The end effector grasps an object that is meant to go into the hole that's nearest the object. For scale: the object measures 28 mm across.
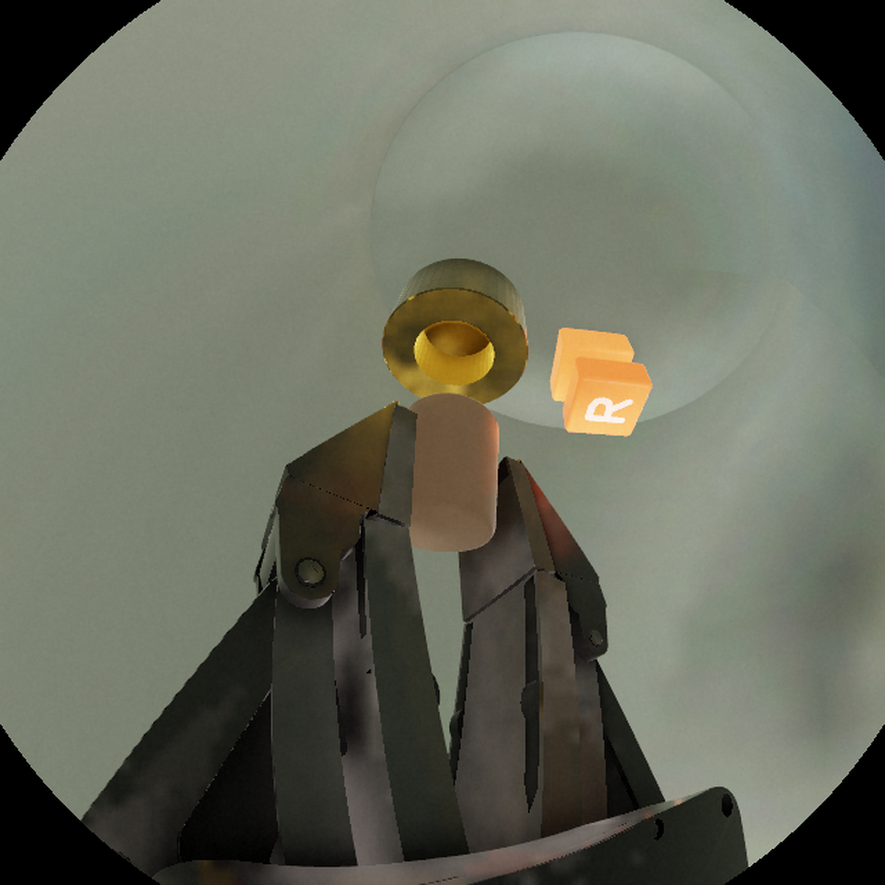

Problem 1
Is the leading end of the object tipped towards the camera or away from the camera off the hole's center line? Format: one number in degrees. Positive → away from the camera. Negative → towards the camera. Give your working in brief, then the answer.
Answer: If it were straight, the object would be seen about 47° from end-on
It's seen about 48° from end-on
Its back end leans 48 - 47 = 1° away from the camera, so its leading end points towards the camera
Final answer: -1
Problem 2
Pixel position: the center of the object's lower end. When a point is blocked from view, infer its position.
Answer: (450, 425)
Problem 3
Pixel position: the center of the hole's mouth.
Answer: (453, 354)
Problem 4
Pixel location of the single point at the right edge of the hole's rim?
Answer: (493, 361)
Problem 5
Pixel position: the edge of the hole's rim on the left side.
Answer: (414, 348)
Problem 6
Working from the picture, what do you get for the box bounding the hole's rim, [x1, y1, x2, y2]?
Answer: [414, 320, 493, 385]
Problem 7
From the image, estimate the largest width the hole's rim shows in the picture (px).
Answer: 80 px
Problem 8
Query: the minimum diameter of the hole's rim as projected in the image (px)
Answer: 64 px
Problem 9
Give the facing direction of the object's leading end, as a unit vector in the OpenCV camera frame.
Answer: [0.12, -0.76, 0.64]
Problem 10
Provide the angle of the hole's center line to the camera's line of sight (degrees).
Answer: 36 deg
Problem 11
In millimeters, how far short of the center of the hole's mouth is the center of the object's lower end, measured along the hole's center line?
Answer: 34.7 mm
